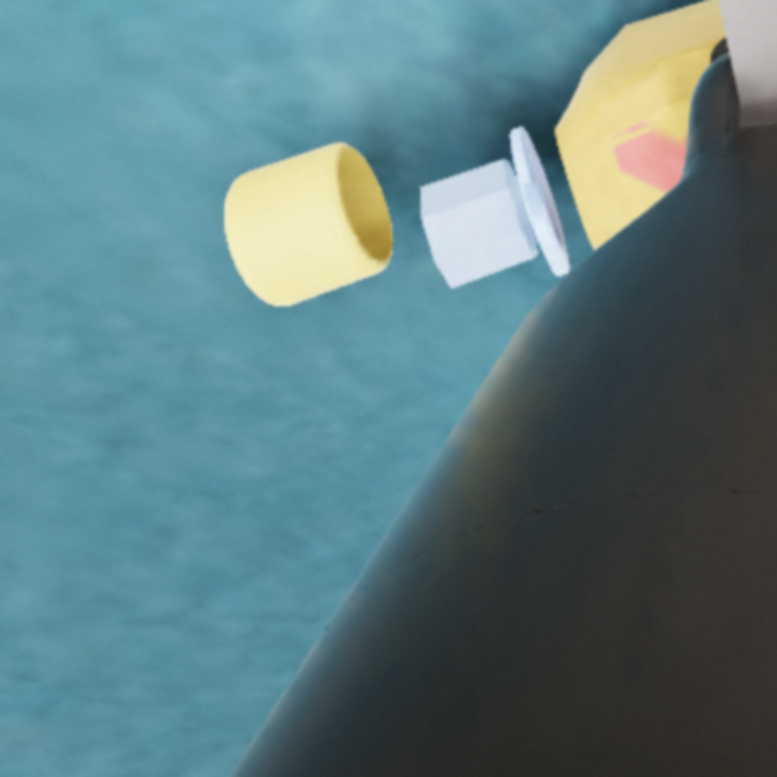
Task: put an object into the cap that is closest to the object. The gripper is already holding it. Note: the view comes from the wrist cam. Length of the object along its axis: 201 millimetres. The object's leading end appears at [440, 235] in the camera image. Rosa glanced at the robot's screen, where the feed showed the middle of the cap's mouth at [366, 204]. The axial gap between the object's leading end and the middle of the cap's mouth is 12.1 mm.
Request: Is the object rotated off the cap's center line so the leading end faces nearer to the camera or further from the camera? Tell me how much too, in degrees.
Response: Nearer, 1 degree
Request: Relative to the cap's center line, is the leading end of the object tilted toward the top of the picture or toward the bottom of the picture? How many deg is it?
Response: Up, 1 degree
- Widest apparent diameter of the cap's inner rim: 118 px
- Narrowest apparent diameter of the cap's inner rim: 40 px
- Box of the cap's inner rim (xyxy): [338, 148, 391, 261]
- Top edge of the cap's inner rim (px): [348, 148]
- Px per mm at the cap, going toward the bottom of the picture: 4.7
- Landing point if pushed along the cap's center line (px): [383, 256]
